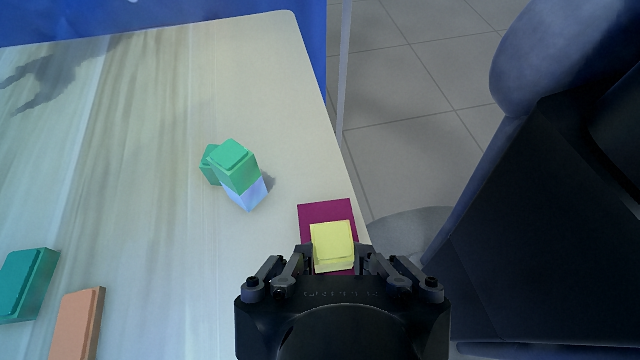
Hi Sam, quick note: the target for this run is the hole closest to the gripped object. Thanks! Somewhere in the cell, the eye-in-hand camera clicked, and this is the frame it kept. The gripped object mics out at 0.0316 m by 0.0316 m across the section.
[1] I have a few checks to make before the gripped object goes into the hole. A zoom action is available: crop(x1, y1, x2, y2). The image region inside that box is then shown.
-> crop(290, 220, 390, 320)
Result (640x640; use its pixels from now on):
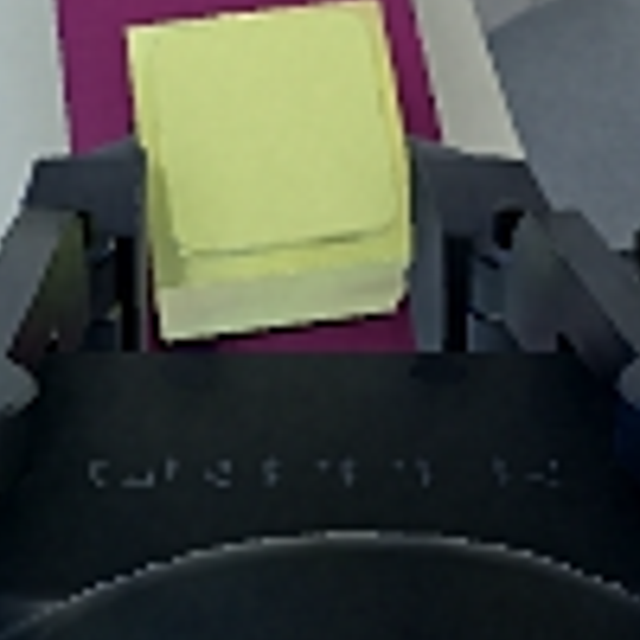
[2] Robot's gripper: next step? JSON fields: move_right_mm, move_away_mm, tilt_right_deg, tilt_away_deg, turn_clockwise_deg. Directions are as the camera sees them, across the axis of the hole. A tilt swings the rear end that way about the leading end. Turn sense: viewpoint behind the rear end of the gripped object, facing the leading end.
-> {"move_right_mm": -0.7, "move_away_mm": -0.2, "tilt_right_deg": -1, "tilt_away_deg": 5, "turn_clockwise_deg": -1}
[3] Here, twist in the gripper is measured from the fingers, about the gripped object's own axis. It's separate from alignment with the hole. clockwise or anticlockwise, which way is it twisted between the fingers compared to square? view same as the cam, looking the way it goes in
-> anticlockwise
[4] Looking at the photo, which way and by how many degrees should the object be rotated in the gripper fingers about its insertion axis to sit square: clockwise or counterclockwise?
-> clockwise, 7°
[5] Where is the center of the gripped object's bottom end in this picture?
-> (262, 208)
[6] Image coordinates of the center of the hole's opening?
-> (257, 215)
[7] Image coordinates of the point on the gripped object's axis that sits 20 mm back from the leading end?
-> (266, 173)
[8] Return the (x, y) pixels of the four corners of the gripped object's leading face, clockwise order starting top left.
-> (136, 111), (355, 83), (395, 310), (162, 341)
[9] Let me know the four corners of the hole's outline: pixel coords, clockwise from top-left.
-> (127, 120), (350, 89), (394, 316), (155, 351)
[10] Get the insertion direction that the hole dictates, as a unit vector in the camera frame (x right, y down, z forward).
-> [0.01, 0.53, 0.85]
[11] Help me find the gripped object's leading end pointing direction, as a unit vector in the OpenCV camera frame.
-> [0.01, 0.46, 0.89]
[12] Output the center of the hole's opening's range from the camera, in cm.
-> 25.5 cm
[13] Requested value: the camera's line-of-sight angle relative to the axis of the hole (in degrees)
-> 17
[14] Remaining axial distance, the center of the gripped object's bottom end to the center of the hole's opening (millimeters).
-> Hard to tell from this far: probably 0 to 25 mm. A closer look would settle it.
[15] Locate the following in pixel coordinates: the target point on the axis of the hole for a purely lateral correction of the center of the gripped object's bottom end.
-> (257, 209)
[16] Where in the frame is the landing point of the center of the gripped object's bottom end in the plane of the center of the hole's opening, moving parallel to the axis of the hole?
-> (262, 214)
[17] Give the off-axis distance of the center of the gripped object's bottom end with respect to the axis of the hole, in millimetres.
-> 0.7
